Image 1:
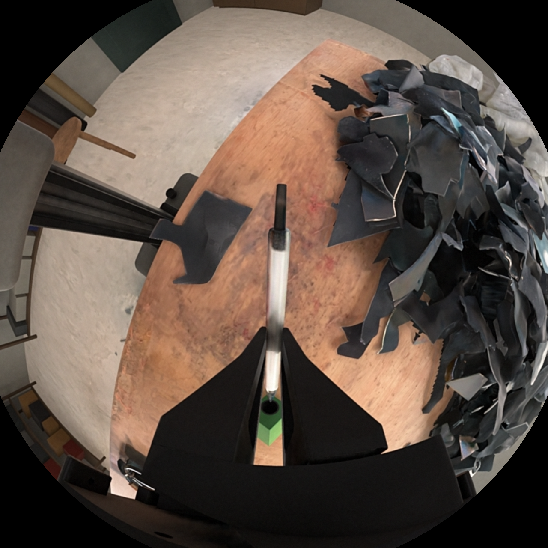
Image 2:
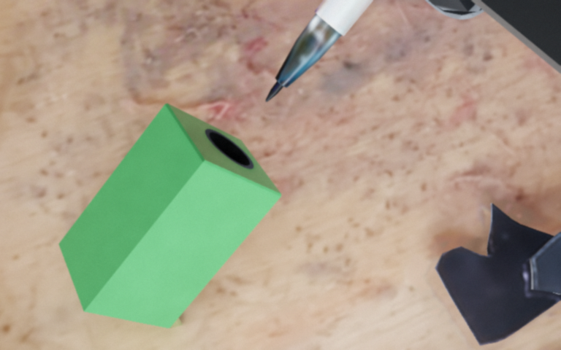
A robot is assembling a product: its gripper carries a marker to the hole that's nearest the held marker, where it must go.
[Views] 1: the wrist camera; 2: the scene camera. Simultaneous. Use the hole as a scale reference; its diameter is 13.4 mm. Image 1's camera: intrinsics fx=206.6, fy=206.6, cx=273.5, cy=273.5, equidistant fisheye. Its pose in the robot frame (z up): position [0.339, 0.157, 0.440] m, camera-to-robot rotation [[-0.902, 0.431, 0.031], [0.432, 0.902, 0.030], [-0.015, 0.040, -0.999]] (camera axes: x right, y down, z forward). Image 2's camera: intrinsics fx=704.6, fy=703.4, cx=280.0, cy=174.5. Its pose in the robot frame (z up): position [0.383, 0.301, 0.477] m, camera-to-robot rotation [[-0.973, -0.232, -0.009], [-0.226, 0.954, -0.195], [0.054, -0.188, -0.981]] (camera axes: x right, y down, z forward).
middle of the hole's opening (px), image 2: x=229, y=148
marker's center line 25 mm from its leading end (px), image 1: x=271, y=385
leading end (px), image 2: x=265, y=102

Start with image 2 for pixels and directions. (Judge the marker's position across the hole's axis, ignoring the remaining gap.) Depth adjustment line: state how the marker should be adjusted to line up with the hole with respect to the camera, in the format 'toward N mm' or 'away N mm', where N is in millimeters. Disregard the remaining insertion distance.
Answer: away 3.4 mm

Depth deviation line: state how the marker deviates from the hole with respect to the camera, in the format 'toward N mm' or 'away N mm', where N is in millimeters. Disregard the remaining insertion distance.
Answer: toward 3.4 mm
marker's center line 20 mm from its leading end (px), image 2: x=315, y=40
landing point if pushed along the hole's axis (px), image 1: x=270, y=410
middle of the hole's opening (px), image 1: x=269, y=407
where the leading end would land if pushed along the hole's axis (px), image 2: x=226, y=150
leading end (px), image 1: x=270, y=402
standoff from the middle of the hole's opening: 16.4 mm
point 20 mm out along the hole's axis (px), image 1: x=270, y=396
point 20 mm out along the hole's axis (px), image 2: x=276, y=90
